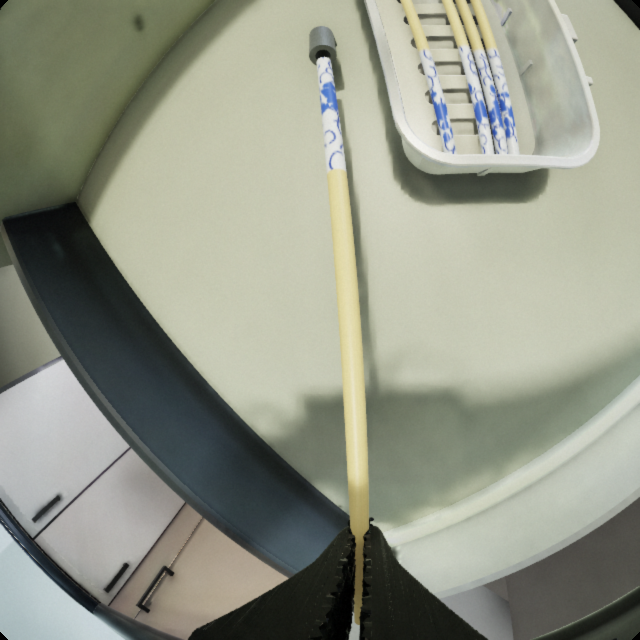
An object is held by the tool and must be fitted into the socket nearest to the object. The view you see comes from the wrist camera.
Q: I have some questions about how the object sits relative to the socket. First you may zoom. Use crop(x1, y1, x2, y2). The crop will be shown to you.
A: crop(260, 10, 360, 110)
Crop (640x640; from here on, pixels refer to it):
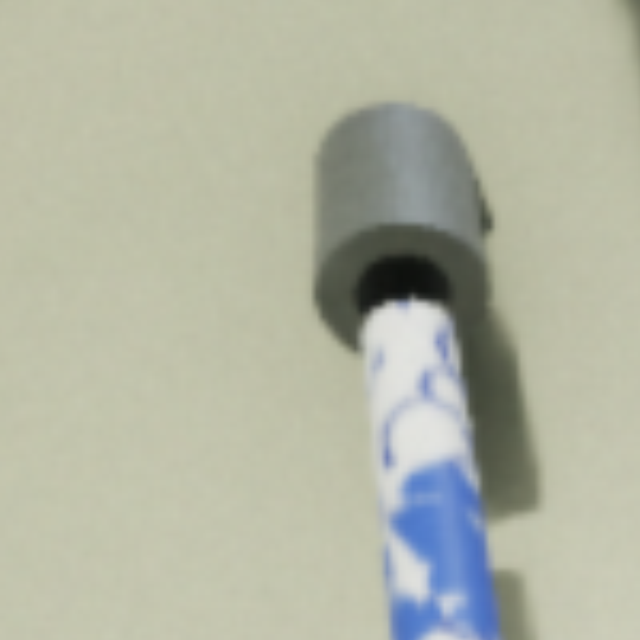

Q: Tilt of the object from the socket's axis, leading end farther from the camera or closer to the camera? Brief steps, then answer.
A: If it were straight, the object would be seen about 24° from end-on
It's seen about 33° from end-on
Its back end leans 33 - 24 = 9° farther from the camera, so its leading end points closer to the camera
So: closer
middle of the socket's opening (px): (403, 294)
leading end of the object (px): (407, 329)
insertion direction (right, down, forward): [-0.02, -0.95, 0.30]
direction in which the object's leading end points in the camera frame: [-0.06, -0.99, 0.15]
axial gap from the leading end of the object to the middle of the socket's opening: 8.6 mm
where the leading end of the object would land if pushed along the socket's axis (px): (404, 290)
